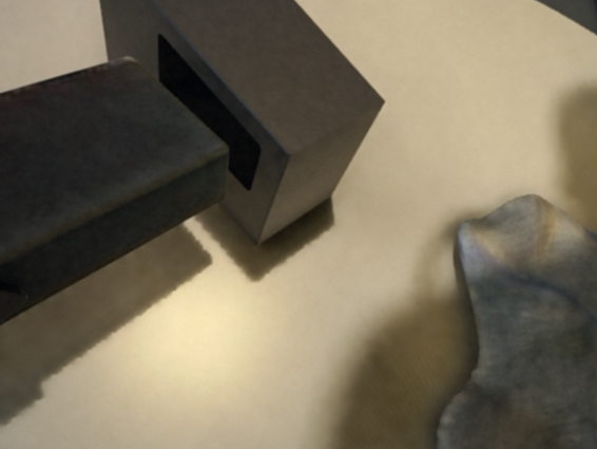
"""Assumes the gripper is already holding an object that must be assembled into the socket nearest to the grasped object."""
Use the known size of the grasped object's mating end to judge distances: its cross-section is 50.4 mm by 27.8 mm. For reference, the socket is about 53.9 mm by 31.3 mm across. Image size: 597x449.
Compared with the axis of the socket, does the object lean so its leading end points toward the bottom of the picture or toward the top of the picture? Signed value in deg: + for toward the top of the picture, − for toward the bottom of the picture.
-1
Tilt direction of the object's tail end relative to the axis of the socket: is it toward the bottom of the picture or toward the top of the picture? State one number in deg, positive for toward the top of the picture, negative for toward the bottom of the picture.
+1
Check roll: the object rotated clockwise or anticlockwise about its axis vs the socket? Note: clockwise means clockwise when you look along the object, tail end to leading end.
anticlockwise
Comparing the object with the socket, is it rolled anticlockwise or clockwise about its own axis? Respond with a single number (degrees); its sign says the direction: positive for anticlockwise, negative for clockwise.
+9
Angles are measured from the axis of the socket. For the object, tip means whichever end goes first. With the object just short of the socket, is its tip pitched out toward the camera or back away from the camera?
Back away from the camera
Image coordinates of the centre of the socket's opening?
(207, 117)
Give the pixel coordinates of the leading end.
(182, 128)
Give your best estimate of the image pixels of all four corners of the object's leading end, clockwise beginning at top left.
(131, 52), (233, 145), (228, 197), (138, 114)
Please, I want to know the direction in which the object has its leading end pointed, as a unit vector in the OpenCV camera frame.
[0.58, -0.54, 0.61]
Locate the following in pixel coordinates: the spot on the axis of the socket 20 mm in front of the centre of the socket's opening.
(158, 139)
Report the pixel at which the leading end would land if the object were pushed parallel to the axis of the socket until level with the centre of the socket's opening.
(207, 117)
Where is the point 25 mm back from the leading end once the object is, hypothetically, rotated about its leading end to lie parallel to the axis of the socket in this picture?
(115, 158)
